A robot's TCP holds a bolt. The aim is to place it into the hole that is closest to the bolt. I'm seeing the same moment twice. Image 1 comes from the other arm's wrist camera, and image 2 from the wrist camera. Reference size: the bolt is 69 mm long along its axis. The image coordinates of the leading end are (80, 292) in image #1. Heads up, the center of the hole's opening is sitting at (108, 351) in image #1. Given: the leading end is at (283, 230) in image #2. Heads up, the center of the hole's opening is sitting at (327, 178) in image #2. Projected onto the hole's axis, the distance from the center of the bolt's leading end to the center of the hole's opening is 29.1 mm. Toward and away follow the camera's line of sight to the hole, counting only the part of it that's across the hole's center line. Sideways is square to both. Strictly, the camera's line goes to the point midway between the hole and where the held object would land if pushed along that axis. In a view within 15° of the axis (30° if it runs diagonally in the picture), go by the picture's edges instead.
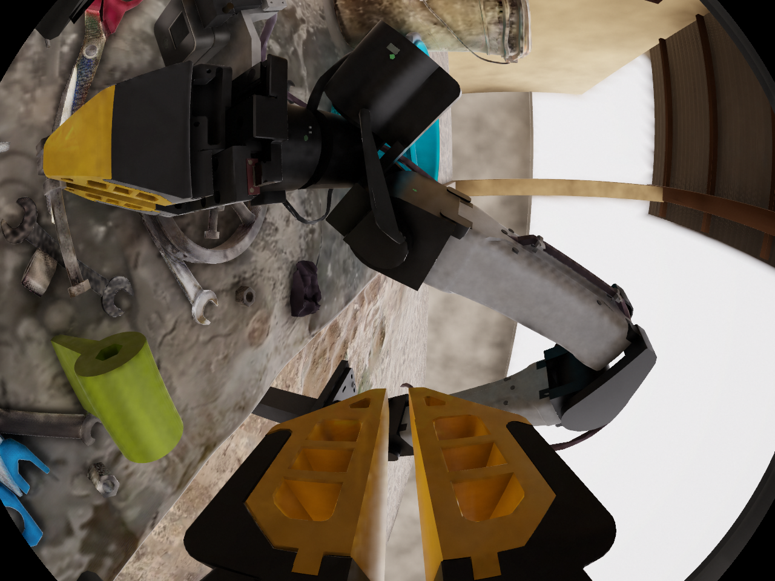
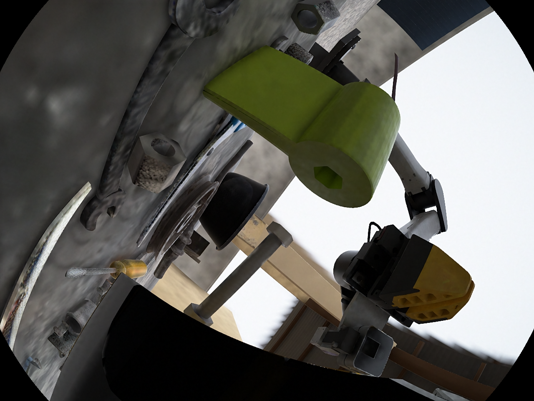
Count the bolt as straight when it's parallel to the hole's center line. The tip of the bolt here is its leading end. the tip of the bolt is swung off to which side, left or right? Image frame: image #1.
right
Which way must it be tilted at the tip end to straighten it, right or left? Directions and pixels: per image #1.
left
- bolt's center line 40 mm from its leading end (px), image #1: (56, 201)
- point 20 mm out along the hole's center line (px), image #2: (303, 215)
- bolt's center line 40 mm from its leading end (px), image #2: (210, 305)
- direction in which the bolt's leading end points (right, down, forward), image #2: [0.68, -0.68, 0.27]
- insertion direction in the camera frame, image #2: [0.58, -0.76, 0.28]
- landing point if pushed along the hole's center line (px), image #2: (320, 176)
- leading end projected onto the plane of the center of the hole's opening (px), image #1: (102, 353)
